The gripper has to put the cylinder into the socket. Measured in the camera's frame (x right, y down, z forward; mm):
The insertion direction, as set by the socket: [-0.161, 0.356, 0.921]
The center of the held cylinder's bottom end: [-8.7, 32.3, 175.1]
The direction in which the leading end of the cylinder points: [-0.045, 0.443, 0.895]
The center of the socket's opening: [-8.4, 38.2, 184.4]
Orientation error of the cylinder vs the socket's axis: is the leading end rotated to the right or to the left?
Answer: Right

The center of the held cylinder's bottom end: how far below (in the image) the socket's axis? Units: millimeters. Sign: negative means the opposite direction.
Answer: -2.2

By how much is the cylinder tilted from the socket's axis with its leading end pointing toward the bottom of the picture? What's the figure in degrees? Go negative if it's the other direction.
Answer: 5

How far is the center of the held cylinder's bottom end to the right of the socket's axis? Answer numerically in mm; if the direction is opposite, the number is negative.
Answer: -2.0
